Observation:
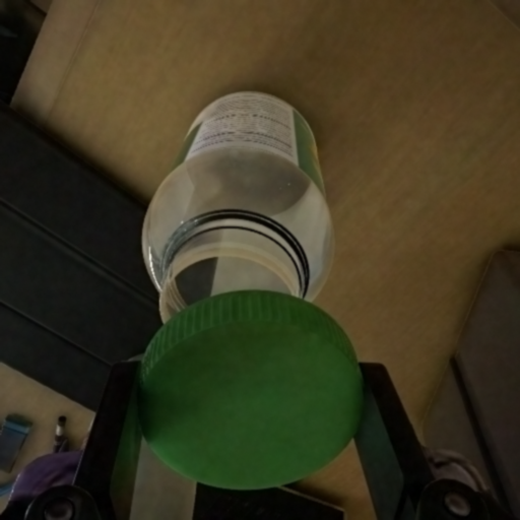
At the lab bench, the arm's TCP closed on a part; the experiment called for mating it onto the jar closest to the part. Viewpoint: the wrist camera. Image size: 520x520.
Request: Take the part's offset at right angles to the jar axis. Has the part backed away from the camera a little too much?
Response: No
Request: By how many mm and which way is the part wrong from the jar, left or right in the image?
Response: 8.4 mm right
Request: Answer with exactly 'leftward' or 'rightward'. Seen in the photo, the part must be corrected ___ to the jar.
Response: leftward
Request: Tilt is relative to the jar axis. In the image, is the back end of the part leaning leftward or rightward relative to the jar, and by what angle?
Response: Rightward, 5°
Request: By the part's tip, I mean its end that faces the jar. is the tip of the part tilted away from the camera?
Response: yes
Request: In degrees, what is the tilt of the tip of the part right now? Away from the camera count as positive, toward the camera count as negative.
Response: +5°
